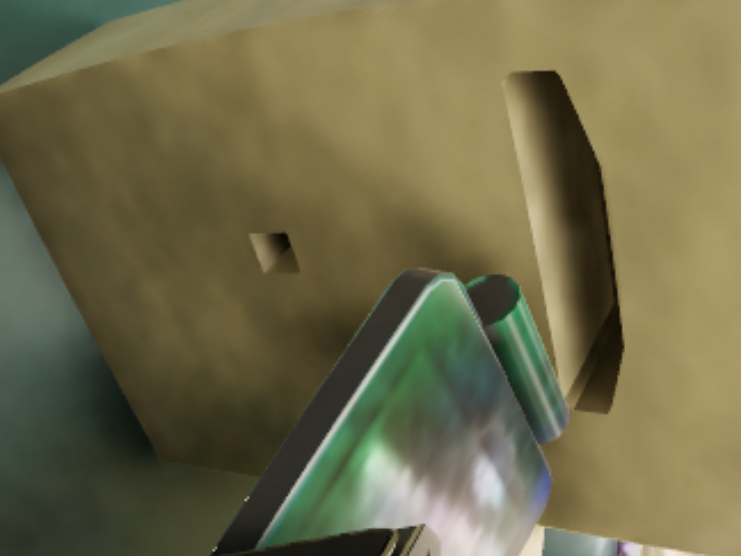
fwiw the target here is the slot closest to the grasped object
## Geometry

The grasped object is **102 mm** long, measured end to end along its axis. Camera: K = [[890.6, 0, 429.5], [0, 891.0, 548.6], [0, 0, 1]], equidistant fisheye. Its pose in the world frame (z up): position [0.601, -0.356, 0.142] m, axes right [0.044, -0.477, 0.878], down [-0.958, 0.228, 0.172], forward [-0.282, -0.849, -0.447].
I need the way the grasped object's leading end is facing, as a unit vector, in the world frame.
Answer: [0.75, -0.64, 0.17]

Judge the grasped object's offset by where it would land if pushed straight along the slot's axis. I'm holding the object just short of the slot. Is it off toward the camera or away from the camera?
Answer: It's off away from the camera.

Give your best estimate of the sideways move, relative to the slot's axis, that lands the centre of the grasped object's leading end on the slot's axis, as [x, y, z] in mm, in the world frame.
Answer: [8.9, 6.1, 6.7]

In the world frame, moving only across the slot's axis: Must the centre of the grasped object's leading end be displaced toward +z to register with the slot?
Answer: yes

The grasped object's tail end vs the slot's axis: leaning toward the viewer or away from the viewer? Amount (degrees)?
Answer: 18° away

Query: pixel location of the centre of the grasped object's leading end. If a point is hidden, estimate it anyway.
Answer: [530, 340]

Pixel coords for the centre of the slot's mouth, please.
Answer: [574, 259]

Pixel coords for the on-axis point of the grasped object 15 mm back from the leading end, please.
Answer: [478, 427]

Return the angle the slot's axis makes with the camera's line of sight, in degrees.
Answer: 36

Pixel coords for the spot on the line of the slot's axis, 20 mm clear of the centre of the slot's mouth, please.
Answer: [520, 349]

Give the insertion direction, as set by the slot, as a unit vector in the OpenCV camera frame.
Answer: [0.42, -0.73, 0.54]

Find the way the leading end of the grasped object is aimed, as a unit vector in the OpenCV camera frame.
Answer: [0.49, -0.84, 0.25]

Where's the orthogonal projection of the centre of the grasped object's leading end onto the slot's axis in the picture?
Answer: [565, 274]

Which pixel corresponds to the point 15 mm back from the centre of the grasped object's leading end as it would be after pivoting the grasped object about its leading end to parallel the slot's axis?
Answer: [488, 409]

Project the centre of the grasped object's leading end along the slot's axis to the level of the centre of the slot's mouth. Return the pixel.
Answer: [539, 324]

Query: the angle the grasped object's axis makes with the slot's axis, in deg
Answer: 18
